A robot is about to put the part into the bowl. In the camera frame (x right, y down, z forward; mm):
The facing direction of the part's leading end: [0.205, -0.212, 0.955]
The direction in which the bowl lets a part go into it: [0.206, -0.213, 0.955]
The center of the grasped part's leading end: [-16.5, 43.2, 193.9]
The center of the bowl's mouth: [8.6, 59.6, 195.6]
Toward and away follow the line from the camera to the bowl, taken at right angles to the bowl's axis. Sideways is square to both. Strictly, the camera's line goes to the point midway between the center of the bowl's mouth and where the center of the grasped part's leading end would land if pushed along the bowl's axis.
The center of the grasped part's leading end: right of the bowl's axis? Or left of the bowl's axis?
left

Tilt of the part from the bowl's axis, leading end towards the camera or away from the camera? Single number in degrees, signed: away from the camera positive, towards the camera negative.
0.1

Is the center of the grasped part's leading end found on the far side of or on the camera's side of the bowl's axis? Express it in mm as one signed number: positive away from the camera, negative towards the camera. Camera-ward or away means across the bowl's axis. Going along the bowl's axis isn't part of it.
-5

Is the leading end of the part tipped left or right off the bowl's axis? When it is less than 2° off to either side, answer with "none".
none
